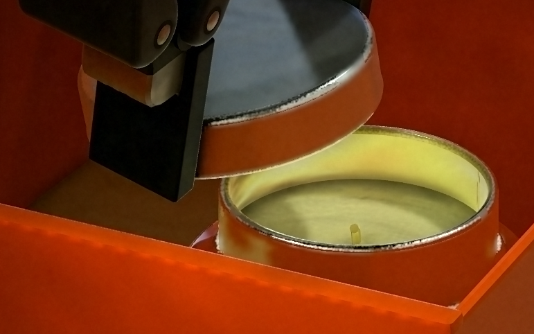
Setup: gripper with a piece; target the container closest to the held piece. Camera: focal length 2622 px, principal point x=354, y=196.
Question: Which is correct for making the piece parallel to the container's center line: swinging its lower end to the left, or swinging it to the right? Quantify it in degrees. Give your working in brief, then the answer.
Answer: Lower end at x=235, y=107
10 mm back along its center line: x=227, y=65
If it were straight, that would be at x=234, y=64
The difference has a component of 7.0 px to the left
At about 4.76 px/mm, that's 7.0 / 4.76 = 1.5 mm
Its back end leans asin(1.5 / 10) = 9° that way, so its lower end points to the right
=> 9° left
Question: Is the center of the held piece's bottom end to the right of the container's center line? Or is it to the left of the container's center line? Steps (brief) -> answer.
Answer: Lower end at x=235, y=107, container at x=358, y=183
Gap along the axis ≈ 10.8 mm
Pushed straight on, it lands at x=236, y=153
Its miss has a component of 122.4 px to the left
Scale that way ≈ 4.73 px/mm
Offset = 122.4 / 4.73 = 25.9 mm
=> left
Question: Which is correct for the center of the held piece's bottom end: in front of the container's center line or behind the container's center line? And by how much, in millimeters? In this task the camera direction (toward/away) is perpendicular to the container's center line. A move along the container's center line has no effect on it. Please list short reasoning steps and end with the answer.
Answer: Lower end at x=235, y=107, container at x=358, y=183
Gap along the axis ≈ 10.8 mm
Pushed straight on, it lands at x=236, y=153
Its miss has a component of 30.0 px away from the viewer
Scale that way ≈ 2.09 px/mm
Offset = 30.0 / 2.09 = 14.4 mm
=> 14.4 mm behind
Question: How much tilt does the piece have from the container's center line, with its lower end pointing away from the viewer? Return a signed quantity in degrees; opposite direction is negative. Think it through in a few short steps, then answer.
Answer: If it were straight, the piece would be seen about 65° from end-on
It's seen about 64° from end-on
Its back end leans 65 - 64 = 1° toward the viewer, so its lower end points away from the viewer
=> 1
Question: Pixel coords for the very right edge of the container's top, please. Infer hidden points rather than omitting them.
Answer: x=499, y=182
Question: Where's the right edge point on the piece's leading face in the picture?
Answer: x=384, y=87
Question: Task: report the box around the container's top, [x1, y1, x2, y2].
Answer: [217, 123, 497, 248]
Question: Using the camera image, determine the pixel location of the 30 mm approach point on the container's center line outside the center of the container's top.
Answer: x=359, y=51
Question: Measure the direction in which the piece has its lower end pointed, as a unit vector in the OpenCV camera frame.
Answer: [0.14, 0.87, 0.48]
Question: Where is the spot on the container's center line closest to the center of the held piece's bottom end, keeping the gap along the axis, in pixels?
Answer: x=358, y=136
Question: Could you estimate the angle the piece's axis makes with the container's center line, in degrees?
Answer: 9
